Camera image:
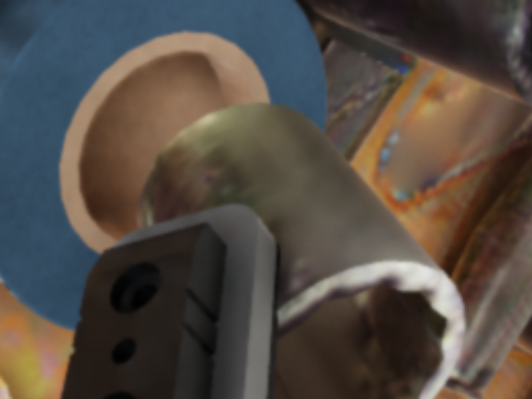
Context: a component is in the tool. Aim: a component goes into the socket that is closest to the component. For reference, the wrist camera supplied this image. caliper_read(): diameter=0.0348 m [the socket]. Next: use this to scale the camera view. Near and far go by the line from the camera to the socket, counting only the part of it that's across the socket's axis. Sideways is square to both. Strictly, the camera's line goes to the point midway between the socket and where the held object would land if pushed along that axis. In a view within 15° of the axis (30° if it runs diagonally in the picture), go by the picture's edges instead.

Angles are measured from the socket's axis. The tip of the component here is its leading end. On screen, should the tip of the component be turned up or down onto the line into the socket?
down

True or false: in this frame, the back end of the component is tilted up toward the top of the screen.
False

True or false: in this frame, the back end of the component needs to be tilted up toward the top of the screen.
True

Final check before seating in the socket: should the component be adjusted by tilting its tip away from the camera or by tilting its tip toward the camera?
It should be adjusted by tilting its tip 4° toward the camera.
